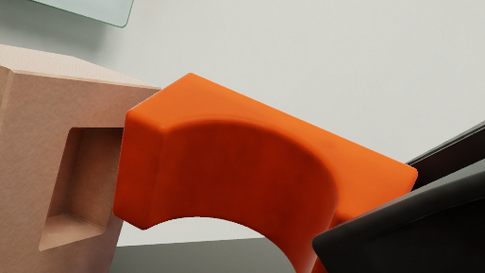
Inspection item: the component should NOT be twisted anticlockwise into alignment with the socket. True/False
True
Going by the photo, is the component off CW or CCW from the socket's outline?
It's off 23° CCW.
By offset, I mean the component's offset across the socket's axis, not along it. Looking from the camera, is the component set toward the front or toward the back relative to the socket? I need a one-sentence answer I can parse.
It is set toward the back.
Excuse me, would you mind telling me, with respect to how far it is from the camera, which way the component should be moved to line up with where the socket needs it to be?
Nearer the camera
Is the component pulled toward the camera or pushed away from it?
pushed
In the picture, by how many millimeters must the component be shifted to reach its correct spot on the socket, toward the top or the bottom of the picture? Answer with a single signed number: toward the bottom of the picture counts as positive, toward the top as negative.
+16 mm
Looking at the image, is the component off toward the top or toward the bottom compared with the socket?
It's off toward the top of the image.
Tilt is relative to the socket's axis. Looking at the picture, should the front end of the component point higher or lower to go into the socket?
lower
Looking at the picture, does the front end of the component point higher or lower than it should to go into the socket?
higher
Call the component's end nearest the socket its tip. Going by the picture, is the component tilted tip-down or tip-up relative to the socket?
tip-up
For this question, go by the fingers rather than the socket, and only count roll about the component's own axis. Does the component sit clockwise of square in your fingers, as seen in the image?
No
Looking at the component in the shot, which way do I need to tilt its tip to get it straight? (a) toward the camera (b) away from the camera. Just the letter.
b
